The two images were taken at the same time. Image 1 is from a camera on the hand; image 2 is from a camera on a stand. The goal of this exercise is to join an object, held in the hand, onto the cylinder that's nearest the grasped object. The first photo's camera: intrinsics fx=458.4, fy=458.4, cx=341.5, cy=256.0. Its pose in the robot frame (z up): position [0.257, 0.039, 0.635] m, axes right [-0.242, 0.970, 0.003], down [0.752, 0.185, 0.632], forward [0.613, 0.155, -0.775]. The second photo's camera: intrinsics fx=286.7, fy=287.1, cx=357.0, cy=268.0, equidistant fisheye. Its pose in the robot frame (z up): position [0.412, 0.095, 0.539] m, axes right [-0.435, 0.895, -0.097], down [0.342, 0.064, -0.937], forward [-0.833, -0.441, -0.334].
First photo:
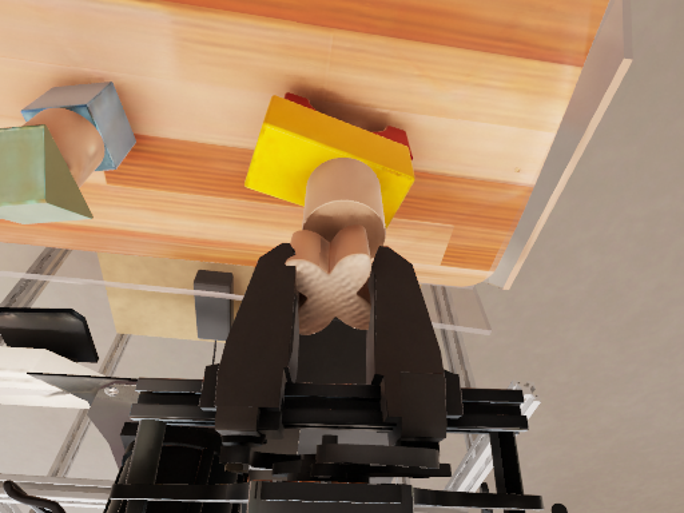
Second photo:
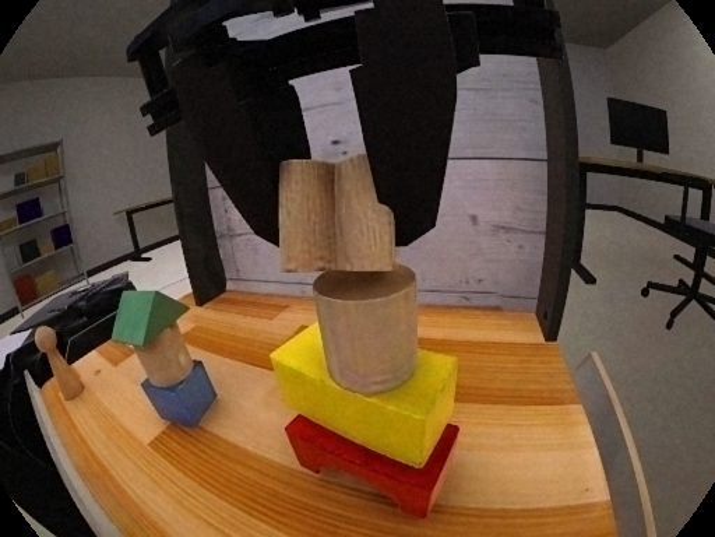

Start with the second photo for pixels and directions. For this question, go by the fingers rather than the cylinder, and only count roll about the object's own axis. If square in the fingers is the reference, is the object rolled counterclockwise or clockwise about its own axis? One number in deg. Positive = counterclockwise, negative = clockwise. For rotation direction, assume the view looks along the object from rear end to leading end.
10
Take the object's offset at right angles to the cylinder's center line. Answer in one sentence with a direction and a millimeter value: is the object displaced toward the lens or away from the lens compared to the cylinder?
It is displaced 5.9 mm toward the lens.
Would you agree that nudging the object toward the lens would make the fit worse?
Yes
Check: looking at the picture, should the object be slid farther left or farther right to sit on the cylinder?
Farther right
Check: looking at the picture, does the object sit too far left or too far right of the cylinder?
Too far left
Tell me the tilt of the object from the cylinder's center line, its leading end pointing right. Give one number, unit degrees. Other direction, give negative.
-5
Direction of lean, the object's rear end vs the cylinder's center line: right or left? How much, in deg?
5° right
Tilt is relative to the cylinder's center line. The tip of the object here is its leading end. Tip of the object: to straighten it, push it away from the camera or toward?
Away
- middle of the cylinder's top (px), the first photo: (343, 236)
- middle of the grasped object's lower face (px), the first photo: (333, 262)
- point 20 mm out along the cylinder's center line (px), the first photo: (344, 275)
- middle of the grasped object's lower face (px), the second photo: (342, 268)
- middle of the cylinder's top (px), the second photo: (364, 277)
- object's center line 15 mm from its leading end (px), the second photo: (341, 207)
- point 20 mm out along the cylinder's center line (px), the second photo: (356, 204)
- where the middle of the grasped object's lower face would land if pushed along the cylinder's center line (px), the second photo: (345, 288)
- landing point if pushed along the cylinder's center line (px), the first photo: (333, 252)
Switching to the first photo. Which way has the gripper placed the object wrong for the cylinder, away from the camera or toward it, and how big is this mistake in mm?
Away from the camera, 7.0 mm.
